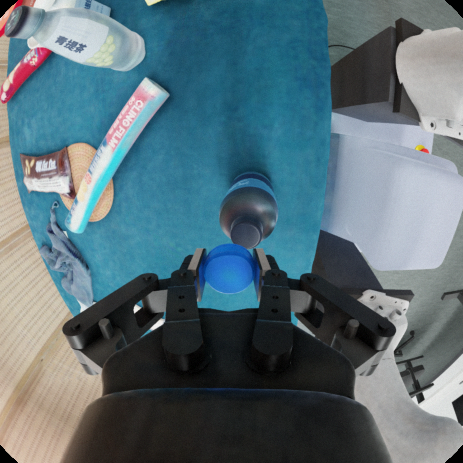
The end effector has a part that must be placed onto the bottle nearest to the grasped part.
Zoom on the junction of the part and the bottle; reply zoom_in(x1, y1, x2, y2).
zoom_in(200, 200, 310, 310)
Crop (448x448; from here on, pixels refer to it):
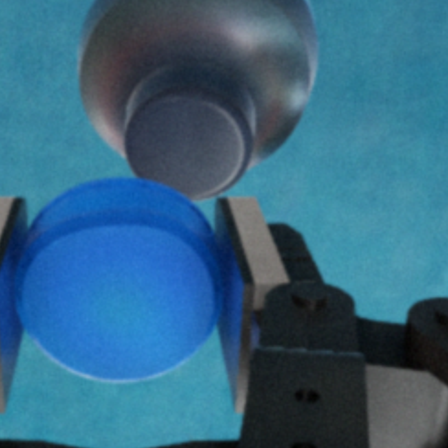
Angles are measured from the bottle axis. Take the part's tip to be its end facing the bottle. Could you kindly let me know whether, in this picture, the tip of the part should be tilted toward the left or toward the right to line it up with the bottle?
The tip should be tilted toward the right.
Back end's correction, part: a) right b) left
b
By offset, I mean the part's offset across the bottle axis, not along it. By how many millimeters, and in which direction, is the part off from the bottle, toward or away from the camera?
3 mm away from the camera
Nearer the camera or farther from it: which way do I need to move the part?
Nearer the camera.
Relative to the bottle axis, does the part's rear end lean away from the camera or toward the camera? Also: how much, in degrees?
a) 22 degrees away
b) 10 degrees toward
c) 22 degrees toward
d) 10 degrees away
b
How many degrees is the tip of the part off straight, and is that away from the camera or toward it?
10°, away from the camera
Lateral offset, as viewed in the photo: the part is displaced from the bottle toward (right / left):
Left
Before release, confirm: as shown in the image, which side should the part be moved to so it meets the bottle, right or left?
Right
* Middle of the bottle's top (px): (187, 150)
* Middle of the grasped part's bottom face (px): (120, 262)
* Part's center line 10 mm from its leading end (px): (120, 289)
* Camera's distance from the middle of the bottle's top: 18.6 cm
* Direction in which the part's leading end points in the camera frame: [-0.01, -0.31, 0.95]
